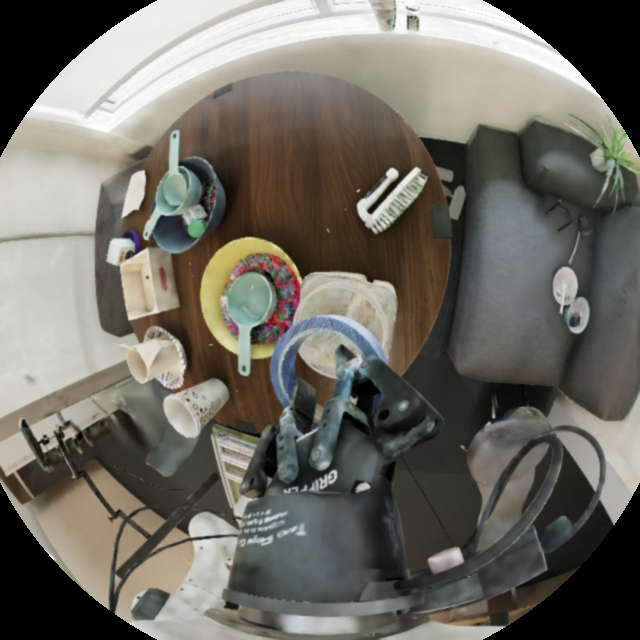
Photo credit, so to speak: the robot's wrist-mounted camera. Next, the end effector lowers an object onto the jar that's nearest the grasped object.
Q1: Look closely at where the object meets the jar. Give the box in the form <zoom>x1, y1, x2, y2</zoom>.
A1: <zoom>180, 220, 410, 450</zoom>
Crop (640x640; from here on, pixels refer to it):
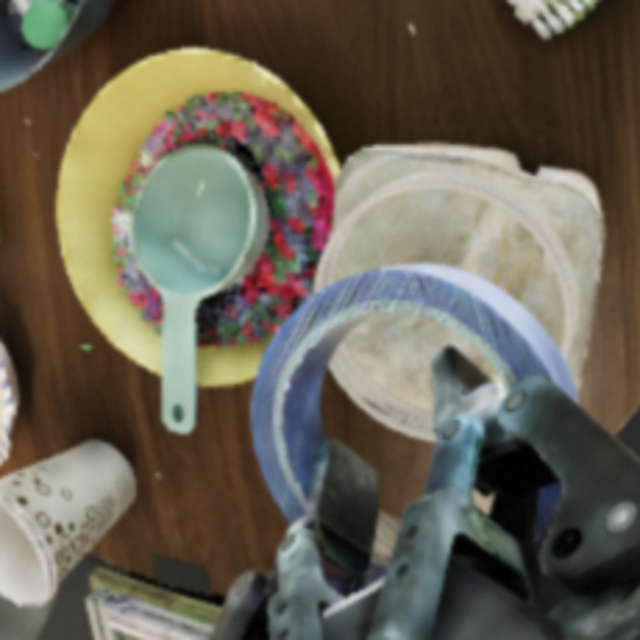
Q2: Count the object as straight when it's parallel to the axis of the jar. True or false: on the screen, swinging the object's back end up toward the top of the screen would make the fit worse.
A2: True
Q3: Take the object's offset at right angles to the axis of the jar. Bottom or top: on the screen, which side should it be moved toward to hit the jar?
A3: top
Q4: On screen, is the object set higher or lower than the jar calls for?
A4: lower
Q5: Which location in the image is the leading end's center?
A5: [424, 418]
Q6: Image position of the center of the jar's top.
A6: [436, 318]
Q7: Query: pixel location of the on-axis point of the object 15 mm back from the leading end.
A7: [408, 432]
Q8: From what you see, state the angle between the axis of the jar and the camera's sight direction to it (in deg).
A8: 19
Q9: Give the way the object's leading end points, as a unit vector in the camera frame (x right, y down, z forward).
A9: [0.37, -0.08, 0.92]
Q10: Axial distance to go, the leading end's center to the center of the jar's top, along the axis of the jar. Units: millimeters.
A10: Unclear at this size: about 8 to 31 mm. A closer look would settle it.
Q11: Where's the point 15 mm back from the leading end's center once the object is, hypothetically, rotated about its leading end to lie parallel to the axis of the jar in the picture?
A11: [413, 438]
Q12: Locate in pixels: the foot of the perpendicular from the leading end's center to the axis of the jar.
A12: [427, 329]
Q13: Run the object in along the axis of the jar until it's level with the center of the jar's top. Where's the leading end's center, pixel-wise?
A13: [433, 403]
